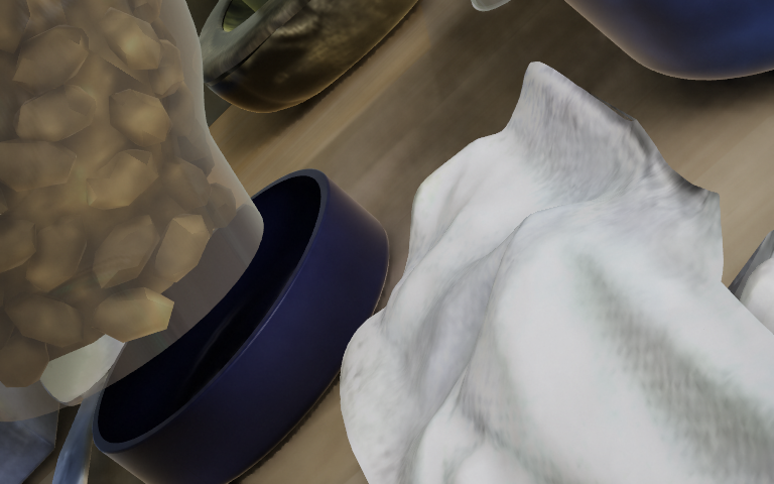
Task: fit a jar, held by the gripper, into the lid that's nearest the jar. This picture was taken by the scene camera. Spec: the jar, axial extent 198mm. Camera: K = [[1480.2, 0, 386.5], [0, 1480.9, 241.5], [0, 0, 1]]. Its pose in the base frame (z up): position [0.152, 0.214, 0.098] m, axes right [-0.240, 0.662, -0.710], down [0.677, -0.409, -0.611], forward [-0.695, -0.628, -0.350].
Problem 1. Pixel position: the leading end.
(119, 307)
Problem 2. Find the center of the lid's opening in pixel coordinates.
(207, 304)
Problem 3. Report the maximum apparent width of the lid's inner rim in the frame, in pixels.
337 px
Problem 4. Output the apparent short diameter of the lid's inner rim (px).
96 px
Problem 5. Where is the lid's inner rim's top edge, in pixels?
(310, 174)
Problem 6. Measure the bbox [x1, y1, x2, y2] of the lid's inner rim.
[98, 175, 321, 442]
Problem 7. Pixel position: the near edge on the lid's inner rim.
(251, 335)
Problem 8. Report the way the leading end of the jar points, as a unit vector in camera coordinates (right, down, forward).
[0.49, 0.78, 0.38]
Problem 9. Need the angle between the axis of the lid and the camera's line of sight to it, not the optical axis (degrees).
73°
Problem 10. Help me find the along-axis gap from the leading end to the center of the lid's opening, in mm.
13.7 mm
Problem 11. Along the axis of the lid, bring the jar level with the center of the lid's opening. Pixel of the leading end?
(177, 352)
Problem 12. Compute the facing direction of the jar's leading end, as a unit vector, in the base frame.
[0.15, -0.23, -0.96]
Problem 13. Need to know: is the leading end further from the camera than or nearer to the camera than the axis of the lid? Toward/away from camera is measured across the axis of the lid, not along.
Nearer
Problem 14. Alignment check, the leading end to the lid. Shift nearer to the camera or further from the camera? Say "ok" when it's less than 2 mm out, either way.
Further
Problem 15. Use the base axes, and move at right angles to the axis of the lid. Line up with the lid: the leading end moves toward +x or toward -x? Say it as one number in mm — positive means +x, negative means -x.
-10.6
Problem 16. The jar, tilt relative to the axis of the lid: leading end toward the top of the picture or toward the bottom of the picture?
Down
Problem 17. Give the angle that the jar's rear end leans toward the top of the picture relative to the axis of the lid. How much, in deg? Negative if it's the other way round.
+15
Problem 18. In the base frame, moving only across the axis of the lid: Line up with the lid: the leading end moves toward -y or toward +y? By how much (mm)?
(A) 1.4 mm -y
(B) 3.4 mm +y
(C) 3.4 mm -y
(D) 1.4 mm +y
B
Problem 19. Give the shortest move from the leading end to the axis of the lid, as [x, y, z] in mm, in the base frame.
[-10.6, 3.4, 0.0]
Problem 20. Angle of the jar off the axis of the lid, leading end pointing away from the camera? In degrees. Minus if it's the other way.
+5
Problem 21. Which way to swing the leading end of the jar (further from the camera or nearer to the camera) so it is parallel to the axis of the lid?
Nearer
